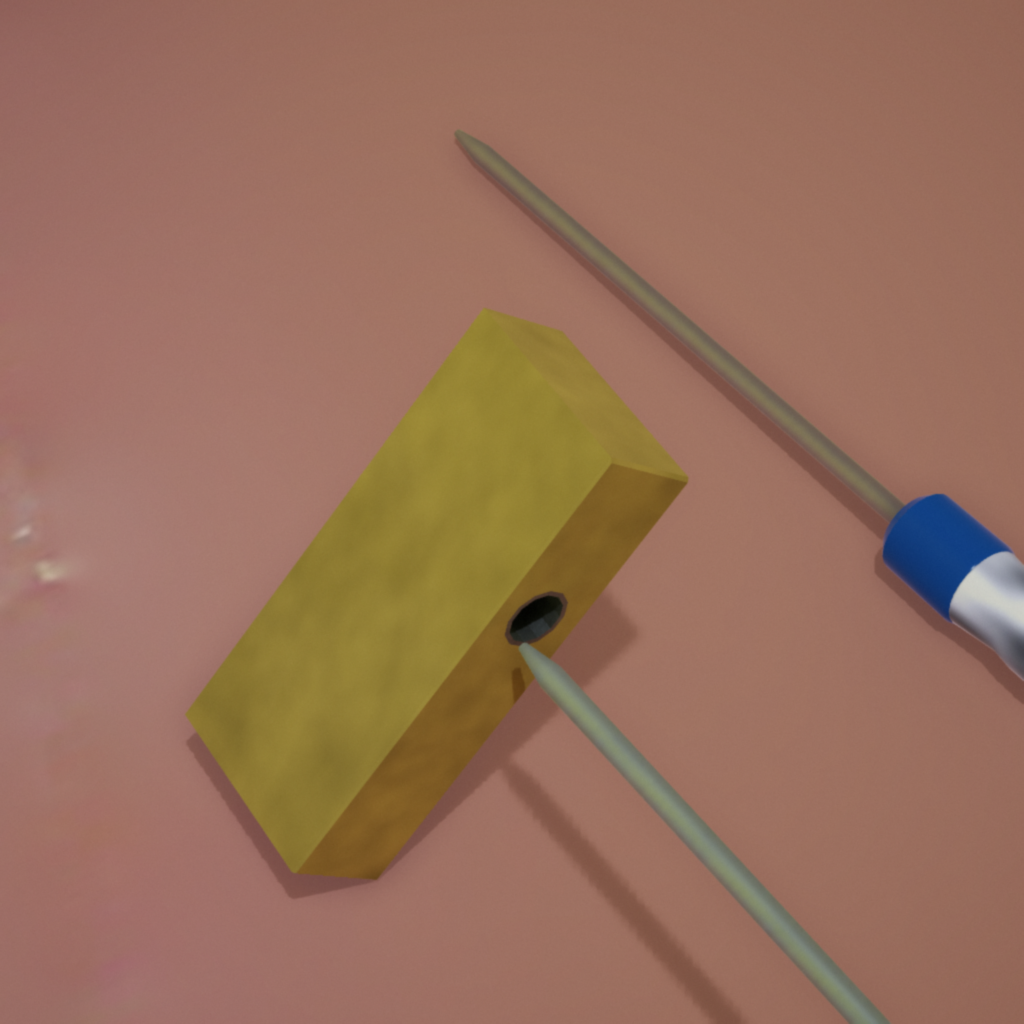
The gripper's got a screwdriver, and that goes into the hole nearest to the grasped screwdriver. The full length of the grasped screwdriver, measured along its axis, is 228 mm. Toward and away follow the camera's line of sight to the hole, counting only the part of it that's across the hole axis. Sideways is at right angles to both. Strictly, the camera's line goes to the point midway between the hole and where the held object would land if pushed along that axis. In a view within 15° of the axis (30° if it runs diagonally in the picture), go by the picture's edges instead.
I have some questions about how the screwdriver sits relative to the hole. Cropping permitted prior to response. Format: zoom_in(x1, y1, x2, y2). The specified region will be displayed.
zoom_in(380, 530, 630, 780)
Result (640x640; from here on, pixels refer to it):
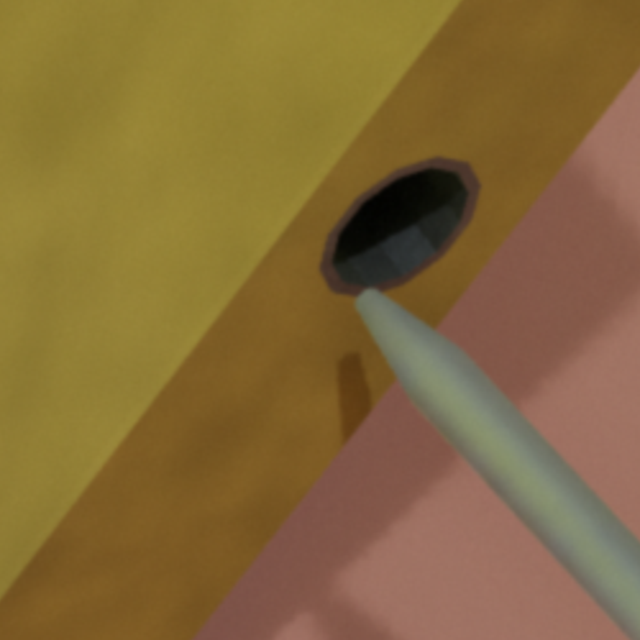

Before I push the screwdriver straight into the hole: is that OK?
No. Tilt the screwdriver's back end 4° to the left, pivoting on its leading end. Move the screwdriver 0.41 cm to the right and 0.20 cm further from the camera. Then push it straight in.
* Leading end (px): [365, 298]
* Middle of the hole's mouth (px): [400, 227]
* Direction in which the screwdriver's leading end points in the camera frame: [-0.57, -0.60, 0.56]
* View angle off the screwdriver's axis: 58°
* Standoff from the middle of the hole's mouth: 0.36 cm
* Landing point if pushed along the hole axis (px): [333, 257]
